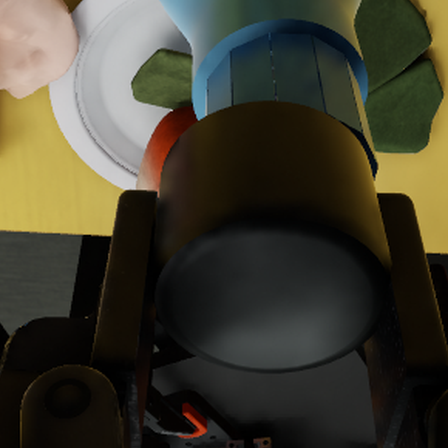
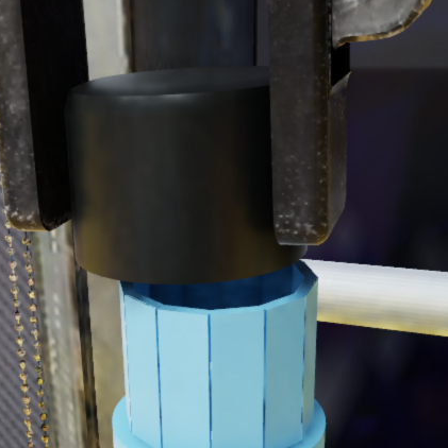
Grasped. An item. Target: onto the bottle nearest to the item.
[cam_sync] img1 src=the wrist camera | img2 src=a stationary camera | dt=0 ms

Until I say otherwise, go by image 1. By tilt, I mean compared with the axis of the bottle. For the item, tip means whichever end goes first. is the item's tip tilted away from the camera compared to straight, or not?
yes

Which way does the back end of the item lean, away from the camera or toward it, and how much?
Toward the camera, 3 degrees.

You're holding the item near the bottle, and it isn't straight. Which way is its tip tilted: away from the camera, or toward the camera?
away

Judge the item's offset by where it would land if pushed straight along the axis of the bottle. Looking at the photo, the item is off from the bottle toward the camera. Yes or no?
Yes

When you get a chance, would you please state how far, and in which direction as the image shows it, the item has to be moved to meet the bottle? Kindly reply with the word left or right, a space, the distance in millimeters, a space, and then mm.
right 5 mm

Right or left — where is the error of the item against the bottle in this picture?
Left
